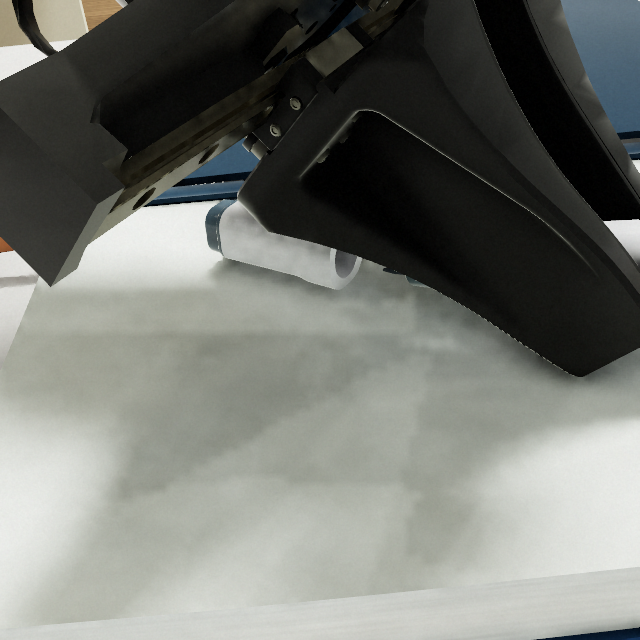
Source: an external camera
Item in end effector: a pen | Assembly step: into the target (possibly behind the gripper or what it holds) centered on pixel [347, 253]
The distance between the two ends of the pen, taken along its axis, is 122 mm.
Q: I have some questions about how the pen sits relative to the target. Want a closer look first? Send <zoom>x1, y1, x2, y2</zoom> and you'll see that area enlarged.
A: <zoom>280, 210, 410, 340</zoom>
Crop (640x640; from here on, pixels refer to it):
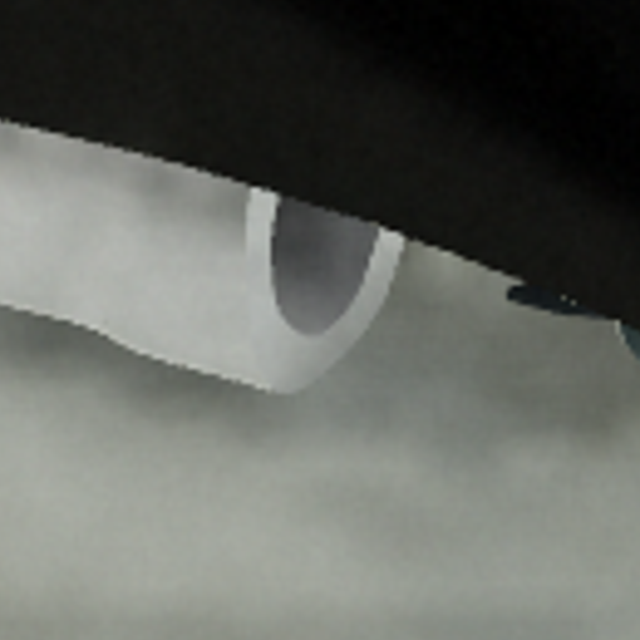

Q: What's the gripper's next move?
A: Tilt the pen's rear end 12° down in the image and 8° away from the camera, pivoting on its leading end. Move the pen 1.7 mm up in the image and 2.2 mm towards the camera. Then push it straight in.

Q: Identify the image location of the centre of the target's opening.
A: [330, 215]

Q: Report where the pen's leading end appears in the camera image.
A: [508, 294]

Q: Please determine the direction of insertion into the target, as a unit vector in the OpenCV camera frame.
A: [-0.86, -0.23, 0.45]

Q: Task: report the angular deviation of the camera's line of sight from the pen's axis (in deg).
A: 59°

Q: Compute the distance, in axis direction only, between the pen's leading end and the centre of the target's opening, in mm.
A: 8.8 mm

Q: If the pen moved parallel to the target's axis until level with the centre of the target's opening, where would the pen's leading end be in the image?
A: [341, 256]
